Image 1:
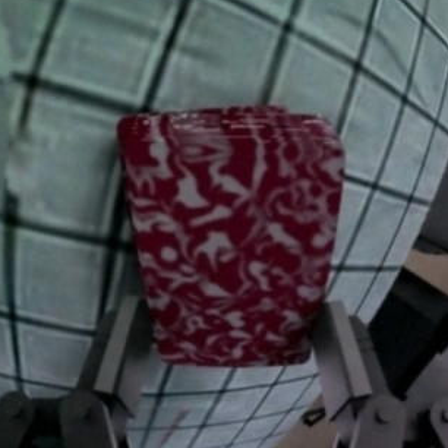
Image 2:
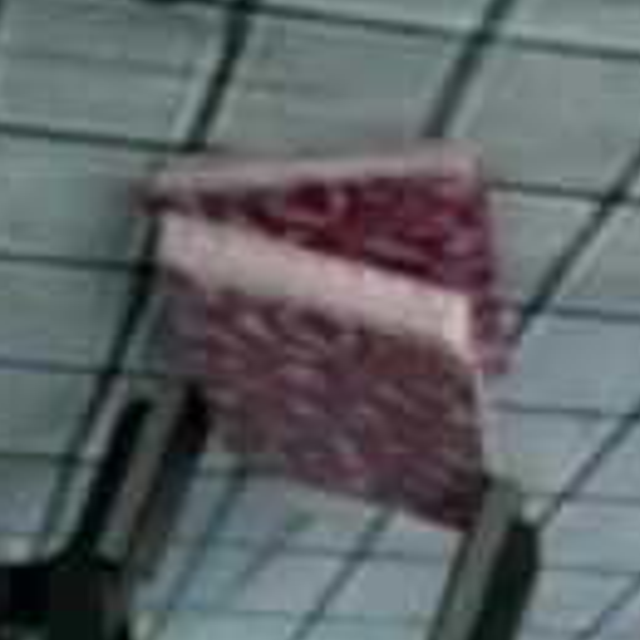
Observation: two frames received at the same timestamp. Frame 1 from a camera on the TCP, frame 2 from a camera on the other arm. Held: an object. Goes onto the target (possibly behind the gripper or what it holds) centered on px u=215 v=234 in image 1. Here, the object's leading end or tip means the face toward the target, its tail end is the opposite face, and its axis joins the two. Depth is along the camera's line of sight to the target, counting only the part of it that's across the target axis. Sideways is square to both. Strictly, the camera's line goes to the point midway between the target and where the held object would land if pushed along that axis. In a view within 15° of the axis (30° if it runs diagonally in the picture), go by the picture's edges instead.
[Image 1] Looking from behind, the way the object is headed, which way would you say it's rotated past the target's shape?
Clockwise.
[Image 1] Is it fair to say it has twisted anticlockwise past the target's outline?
No
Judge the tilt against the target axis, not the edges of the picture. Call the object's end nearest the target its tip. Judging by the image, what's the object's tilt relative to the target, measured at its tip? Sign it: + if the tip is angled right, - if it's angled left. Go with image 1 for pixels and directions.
18°
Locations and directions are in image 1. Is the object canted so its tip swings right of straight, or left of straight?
Right
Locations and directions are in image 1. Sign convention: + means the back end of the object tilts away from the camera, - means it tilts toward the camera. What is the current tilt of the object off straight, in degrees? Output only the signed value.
-11
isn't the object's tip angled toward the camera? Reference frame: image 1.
no
